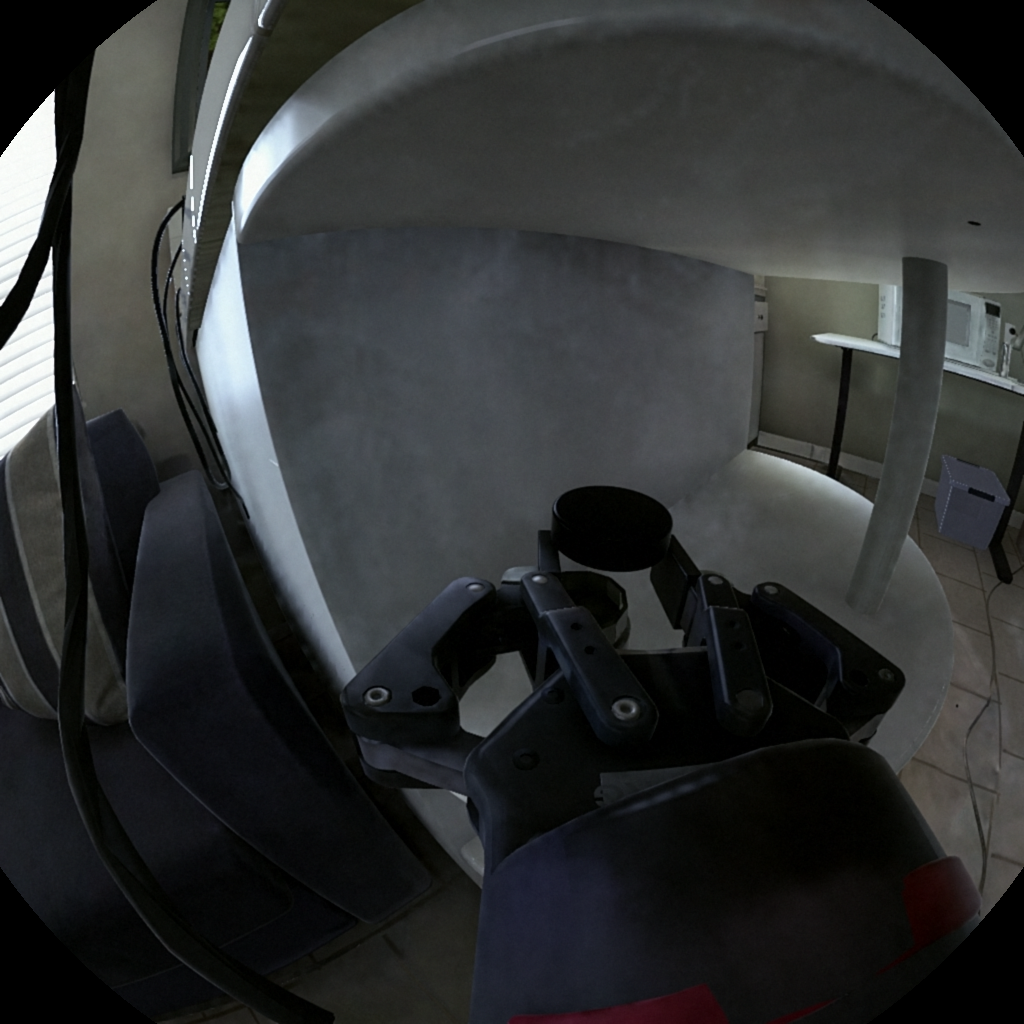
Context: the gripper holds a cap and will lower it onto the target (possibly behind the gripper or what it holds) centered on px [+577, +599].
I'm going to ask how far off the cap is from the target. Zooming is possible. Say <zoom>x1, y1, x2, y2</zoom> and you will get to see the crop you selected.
<zoom>450, 460, 720, 730</zoom>
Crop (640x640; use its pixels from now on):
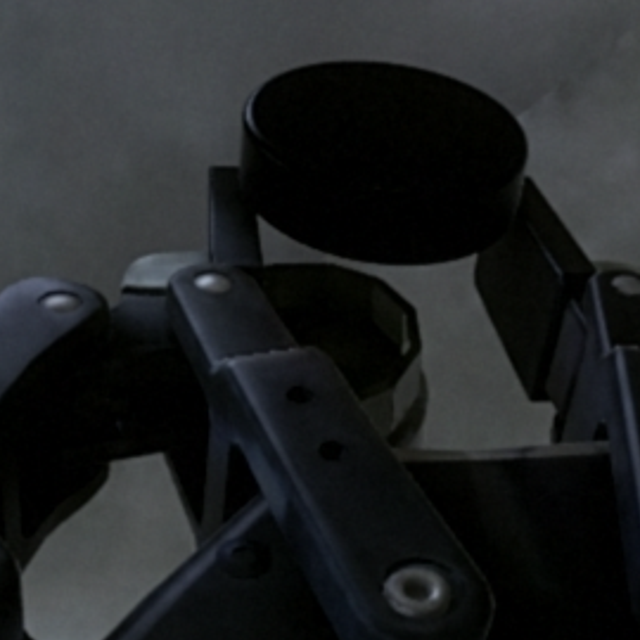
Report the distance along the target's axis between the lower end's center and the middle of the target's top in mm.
20 mm
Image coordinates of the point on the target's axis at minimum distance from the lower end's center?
(300, 228)
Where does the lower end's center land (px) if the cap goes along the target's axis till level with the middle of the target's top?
(375, 284)
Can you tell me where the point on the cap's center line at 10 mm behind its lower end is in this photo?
(386, 129)
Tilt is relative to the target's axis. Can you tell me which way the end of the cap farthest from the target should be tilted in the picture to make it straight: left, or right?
Left
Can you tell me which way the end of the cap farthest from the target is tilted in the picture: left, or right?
Right
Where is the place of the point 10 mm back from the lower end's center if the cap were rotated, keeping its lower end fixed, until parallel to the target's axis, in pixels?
(379, 129)
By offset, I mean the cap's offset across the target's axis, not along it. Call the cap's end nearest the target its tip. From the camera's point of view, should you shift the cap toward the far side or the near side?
The near side
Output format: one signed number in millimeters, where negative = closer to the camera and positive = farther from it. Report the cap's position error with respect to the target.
13
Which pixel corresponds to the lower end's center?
(378, 184)
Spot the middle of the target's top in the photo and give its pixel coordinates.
(301, 331)
